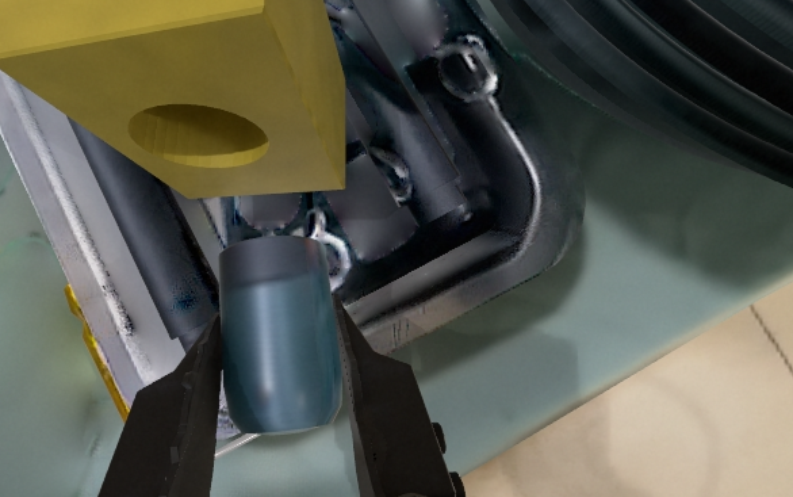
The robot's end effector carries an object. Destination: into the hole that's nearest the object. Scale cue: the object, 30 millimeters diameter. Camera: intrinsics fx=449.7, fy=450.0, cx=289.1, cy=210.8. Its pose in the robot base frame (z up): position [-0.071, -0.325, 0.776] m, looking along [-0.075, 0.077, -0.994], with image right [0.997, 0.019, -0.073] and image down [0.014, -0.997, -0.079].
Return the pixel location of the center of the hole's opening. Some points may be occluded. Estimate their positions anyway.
(200, 140)
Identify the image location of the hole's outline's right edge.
(268, 146)
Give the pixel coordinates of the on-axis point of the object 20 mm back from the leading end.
(278, 324)
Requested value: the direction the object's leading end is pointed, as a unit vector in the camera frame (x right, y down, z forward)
[-0.10, -0.93, 0.36]
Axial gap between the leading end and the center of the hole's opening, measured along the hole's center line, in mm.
24.0 mm
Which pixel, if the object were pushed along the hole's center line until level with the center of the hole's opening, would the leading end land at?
(275, 172)
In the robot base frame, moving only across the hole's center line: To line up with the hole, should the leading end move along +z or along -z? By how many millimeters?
20.6 mm +z
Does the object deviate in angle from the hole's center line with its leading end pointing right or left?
left
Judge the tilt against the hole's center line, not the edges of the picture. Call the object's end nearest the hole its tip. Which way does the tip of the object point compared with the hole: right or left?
Left
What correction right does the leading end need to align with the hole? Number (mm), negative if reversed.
-21.2
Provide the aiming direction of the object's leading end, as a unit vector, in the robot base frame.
[-0.14, 0.95, -0.28]
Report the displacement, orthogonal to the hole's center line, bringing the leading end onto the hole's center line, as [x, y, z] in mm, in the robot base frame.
[-17.3, 4.8, 20.6]
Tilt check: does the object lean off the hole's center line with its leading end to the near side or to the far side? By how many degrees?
5° to the far side
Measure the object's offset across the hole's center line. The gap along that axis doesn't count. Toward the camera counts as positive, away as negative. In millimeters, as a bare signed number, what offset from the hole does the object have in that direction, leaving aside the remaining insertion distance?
-17.2
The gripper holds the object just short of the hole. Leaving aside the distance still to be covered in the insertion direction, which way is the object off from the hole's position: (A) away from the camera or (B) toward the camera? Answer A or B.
A
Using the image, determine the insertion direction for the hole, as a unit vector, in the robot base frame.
[0.00, 0.97, -0.23]
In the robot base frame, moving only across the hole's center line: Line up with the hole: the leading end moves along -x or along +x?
-x
